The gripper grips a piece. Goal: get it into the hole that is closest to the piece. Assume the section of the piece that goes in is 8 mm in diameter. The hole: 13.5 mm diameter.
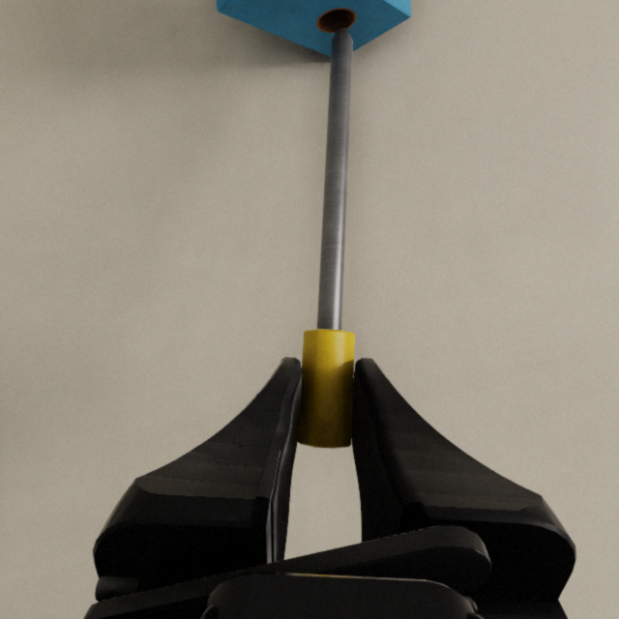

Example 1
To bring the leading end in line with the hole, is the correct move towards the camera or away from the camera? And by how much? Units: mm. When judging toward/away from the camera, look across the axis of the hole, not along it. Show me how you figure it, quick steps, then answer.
Leading end at (342, 33), hole at (336, 21)
Gap along the axis ≈ 4.4 mm
Pushed straight in, it lands at (341, 20)
Its miss has a component of 0.4 px away from the camera
Scale that way ≈ 1.56 px/mm
Offset = 0.4 / 1.56 = 0.3 mm
Answer: 0.3 mm towards

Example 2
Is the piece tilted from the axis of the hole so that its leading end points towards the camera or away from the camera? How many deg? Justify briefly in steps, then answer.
If it were straight, the piece would be seen about 63° from end-on
It's seen about 44° from end-on
Its tail end leans 63 - 44 = 19° towards the camera, so its leading end points away from the camera
Answer: 19° away

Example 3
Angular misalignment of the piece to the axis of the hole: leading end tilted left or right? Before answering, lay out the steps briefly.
Leading end at (342, 33)
50 mm back along its center line: (337, 153)
If it were straight, that would be at (355, 170)
The difference has a component of 16.4 px left
At about 2.7 px/mm, that's 16.4 / 2.7 = 6.1 mm
Its tail end leans asin(6.1 / 50) = 7° that way, so its leading end points right
Answer: Right

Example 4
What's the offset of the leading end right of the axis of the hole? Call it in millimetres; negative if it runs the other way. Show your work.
Leading end at (342, 33), hole at (336, 21)
Gap along the axis ≈ 4.4 mm
Pushed straight in, it lands at (341, 20)
Its miss has a component of 5.1 px right
Scale that way ≈ 2.71 px/mm
Offset = 5.1 / 2.71 = 1.9 mm
Answer: 1.9

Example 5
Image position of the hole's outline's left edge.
(318, 24)

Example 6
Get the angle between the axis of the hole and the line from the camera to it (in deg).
62

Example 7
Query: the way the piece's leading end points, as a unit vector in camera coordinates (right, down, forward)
[0.05, -0.98, 0.19]
